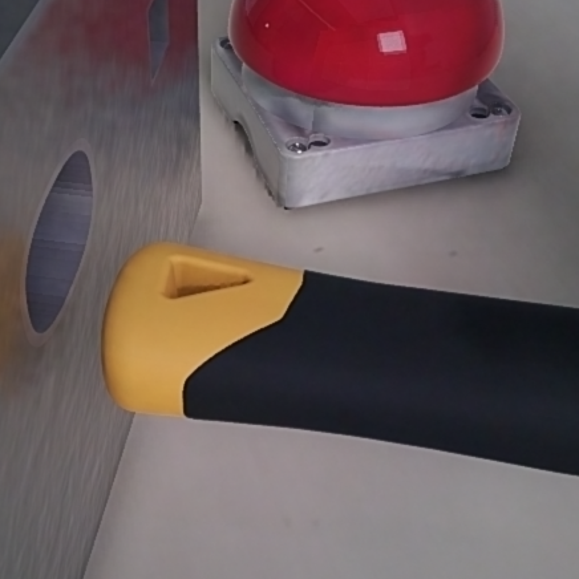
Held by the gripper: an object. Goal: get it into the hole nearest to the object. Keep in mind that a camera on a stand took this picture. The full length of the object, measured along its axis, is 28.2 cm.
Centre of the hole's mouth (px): (62, 238)
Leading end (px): (111, 319)
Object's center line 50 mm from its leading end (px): (375, 355)
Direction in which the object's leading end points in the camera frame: [-0.98, -0.13, 0.16]
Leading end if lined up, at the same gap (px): (99, 243)
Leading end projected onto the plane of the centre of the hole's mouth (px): (77, 314)
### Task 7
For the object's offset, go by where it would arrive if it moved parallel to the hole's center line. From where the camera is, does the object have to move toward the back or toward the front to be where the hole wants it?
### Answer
front
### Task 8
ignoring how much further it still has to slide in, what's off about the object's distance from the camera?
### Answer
it's too far
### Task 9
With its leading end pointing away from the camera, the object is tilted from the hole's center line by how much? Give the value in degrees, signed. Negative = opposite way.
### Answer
-0.7
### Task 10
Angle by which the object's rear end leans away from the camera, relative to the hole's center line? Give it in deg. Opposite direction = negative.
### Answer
0.7
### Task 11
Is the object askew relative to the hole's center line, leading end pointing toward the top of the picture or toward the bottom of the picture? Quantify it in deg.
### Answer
Up, 0.2°
